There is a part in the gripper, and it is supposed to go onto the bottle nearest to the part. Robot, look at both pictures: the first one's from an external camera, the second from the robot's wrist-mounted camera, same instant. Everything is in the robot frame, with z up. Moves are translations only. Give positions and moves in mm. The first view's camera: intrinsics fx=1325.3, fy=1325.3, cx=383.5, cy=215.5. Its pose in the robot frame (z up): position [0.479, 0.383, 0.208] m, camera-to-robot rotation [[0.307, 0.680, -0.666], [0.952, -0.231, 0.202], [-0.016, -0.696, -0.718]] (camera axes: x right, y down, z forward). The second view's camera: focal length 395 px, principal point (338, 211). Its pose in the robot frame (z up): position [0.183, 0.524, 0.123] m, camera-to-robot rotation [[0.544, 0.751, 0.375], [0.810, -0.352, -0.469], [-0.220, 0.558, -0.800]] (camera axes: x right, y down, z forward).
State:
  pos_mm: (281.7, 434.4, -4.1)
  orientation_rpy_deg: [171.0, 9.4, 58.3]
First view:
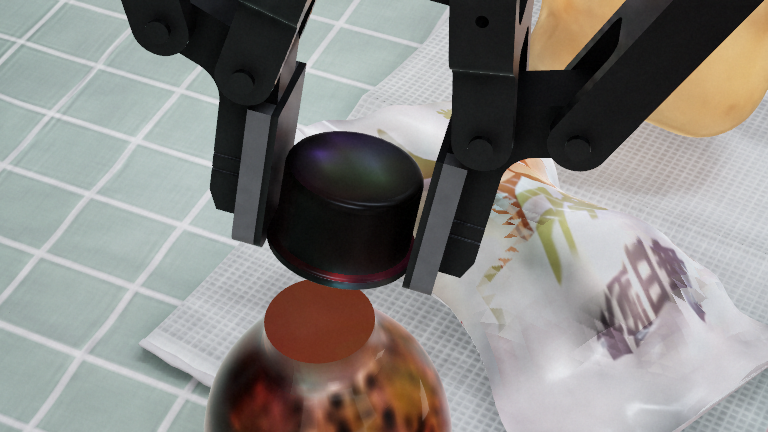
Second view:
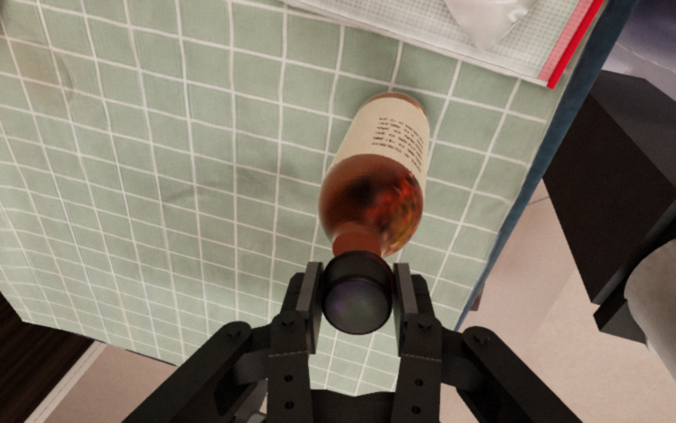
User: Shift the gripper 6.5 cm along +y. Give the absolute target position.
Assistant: (281.7, 499.4, -4.1)
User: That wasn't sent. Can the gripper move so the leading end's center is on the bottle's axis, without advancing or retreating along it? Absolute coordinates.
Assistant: (281.6, 428.2, -4.1)
